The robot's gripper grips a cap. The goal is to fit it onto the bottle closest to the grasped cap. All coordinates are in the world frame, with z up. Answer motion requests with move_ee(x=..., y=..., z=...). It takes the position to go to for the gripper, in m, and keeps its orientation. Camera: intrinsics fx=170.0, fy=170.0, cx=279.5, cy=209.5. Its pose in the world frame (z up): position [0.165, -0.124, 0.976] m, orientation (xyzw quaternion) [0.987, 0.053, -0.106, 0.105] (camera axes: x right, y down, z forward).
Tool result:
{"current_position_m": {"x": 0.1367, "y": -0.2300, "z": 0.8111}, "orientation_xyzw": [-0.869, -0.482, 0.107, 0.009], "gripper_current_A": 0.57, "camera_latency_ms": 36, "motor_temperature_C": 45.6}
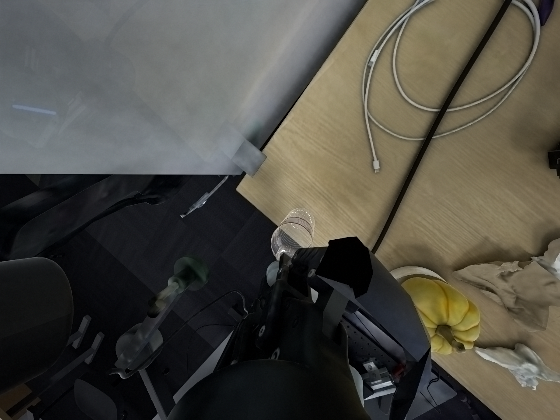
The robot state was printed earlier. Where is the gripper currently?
{"x": 0.1367, "y": -0.2300, "z": 0.8111}

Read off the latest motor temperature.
45.6 C
